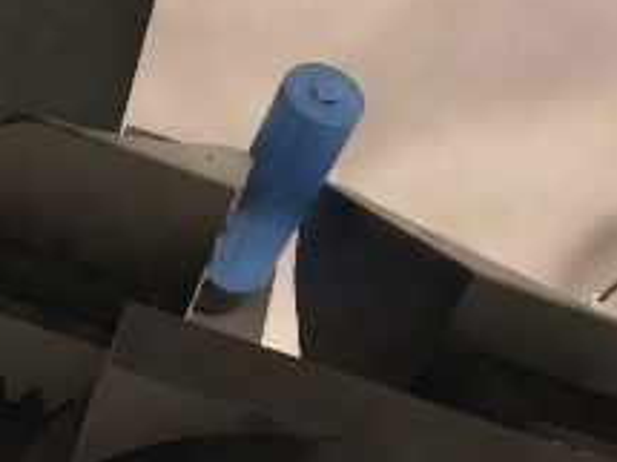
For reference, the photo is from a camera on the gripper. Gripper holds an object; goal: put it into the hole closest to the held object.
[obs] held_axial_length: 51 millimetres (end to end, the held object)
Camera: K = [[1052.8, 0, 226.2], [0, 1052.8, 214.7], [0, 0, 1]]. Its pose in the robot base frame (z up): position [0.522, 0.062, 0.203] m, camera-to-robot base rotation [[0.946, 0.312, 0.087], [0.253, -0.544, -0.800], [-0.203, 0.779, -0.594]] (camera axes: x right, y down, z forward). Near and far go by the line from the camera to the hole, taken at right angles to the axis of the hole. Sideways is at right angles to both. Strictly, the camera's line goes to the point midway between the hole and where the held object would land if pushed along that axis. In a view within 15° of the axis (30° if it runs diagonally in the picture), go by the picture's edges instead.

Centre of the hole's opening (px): (210, 280)
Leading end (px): (233, 264)
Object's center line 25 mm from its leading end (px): (274, 186)
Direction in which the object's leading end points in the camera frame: [-0.30, 0.60, 0.74]
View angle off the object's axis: 40°
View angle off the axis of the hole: 33°
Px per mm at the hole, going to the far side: 4.1
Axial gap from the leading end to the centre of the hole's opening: 8.4 mm
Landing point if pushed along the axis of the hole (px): (222, 284)
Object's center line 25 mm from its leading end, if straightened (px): (269, 194)
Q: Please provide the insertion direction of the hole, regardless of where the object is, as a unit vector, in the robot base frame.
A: [0.00, -1.00, 0.00]
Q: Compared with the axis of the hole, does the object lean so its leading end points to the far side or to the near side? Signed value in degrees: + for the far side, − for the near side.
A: -5
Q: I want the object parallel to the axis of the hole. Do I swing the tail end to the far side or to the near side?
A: Near side
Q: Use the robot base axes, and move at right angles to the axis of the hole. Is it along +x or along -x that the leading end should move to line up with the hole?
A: -x
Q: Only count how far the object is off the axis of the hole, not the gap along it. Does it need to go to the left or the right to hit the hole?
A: left
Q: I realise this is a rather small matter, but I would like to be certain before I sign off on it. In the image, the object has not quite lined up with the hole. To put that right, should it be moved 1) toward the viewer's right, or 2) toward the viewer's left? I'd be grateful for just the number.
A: 2
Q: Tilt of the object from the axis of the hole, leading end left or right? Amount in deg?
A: 1° left
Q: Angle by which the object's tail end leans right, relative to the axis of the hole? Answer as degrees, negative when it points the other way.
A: 1
